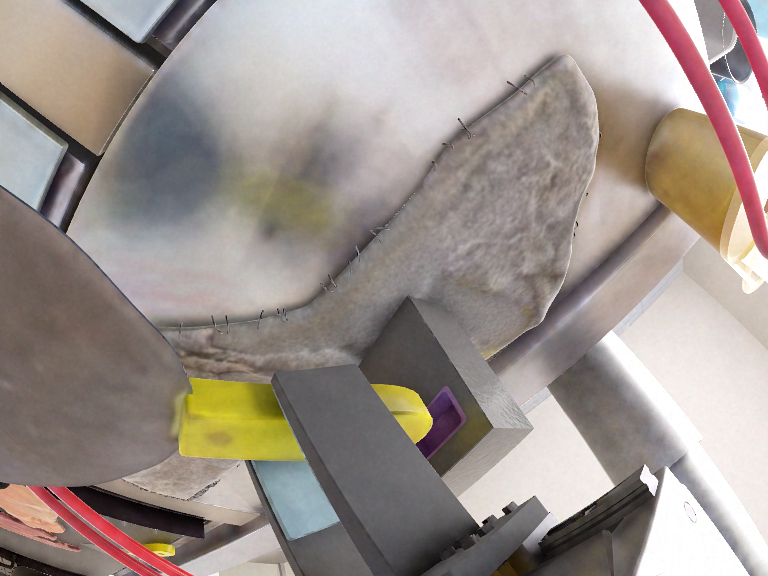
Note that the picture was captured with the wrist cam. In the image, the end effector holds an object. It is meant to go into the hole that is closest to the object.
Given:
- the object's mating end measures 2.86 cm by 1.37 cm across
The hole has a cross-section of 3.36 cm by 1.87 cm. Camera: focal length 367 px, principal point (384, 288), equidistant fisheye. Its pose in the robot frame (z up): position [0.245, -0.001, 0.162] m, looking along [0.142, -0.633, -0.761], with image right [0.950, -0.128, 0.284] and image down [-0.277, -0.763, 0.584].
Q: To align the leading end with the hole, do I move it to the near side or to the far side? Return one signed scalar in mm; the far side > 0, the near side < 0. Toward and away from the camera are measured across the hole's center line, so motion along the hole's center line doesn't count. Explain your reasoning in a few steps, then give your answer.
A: Leading end at (420, 421), hole at (431, 428)
Gap along the axis ≈ 13.1 mm
Pushed straight in, it lands at (442, 423)
Its miss has a component of 10.5 px to the near side
Scale that way ≈ 1.55 px/mm
Offset = 10.5 / 1.55 = 6.8 mm
Answer: 6.8
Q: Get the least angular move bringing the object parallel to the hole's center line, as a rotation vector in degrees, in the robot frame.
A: [-3, -4, -3]
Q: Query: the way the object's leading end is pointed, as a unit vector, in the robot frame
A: [0.79, -0.60, -0.09]
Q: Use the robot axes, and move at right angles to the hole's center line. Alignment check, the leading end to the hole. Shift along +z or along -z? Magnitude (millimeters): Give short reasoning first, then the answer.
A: Move toward the bottom of the picture ≈ 2.5 mm, along [-0.40, -0.47, 0.78]
Move to the far side ≈ 6.8 mm, along [-0.51, -0.59, -0.62]
z: 2.5 × 0.78 + 6.8 × -0.62 = -2.3 mm
Answer: -z, 2.3 mm
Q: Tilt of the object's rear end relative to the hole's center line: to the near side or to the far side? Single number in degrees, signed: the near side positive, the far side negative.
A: 1
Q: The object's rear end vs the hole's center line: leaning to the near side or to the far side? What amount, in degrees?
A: Near side, 1 degree
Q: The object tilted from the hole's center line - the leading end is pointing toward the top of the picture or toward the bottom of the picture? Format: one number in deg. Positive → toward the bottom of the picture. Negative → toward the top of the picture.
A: -6
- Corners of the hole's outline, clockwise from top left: (444, 389), (463, 420), (419, 465), (405, 434)
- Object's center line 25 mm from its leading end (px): (371, 424)
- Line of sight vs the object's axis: 48 degrees
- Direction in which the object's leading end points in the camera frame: [0.80, 0.19, 0.57]
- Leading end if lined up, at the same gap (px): (410, 426)
